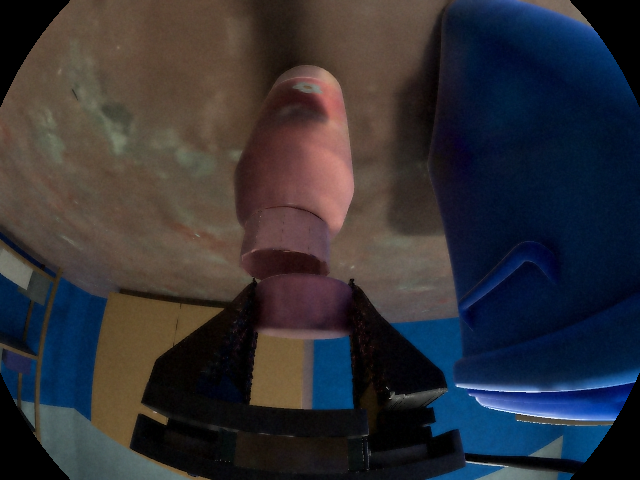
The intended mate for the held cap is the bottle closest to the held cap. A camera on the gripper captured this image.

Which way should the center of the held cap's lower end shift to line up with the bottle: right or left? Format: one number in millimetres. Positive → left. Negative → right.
12
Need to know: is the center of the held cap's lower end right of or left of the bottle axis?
right
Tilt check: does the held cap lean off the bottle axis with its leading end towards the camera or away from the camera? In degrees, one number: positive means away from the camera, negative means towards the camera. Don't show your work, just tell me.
-2
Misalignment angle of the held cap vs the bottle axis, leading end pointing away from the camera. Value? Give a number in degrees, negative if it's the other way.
-2
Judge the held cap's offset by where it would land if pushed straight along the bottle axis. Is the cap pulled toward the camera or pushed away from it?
pushed
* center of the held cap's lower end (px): (304,289)
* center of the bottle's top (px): (283,269)
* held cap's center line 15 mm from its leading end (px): (303,315)
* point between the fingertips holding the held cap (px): (304,289)
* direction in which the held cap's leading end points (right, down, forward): [0.01, -0.87, 0.49]
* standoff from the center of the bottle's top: 5 mm
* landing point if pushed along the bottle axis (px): (304,280)
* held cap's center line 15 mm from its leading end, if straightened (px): (303,315)
